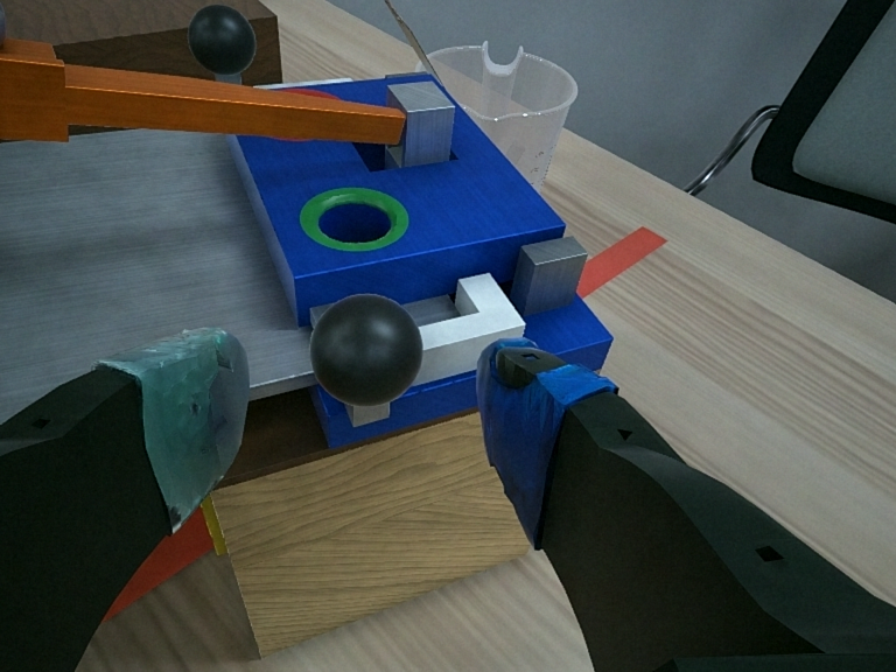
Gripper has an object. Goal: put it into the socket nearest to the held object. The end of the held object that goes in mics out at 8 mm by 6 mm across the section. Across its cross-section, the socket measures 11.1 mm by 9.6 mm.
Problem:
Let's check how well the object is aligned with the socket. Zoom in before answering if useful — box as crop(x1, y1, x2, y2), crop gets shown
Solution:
crop(280, 70, 460, 250)
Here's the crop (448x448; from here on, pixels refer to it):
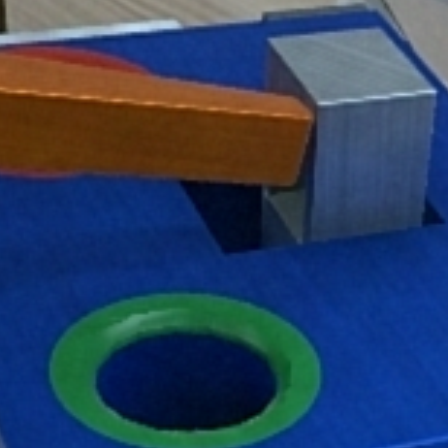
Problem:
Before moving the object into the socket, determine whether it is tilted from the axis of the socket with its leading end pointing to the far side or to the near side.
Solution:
far side
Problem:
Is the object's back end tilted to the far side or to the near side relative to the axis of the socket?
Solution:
near side
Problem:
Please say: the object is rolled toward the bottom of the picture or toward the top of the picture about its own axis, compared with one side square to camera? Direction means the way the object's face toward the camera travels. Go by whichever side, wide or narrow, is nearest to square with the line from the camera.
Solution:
down
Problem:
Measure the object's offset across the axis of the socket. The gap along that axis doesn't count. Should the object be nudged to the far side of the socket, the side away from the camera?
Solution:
Yes
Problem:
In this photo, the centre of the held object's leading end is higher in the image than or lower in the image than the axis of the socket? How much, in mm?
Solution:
2.9 mm higher
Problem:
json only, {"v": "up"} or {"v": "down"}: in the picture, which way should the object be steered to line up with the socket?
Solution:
{"v": "down"}
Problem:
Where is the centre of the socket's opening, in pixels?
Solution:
[289, 171]
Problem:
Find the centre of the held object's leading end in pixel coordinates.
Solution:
[298, 142]
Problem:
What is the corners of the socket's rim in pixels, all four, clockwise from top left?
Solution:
[275, 103], [306, 145], [302, 237], [272, 194]
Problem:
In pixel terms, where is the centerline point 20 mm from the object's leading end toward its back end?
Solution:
[127, 128]
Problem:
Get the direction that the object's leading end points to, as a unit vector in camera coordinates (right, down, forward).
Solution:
[0.82, -0.11, 0.56]
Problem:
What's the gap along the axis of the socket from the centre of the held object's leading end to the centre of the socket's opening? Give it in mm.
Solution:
1.8 mm
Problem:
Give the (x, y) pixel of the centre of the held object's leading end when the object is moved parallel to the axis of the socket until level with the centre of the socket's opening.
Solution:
[313, 140]
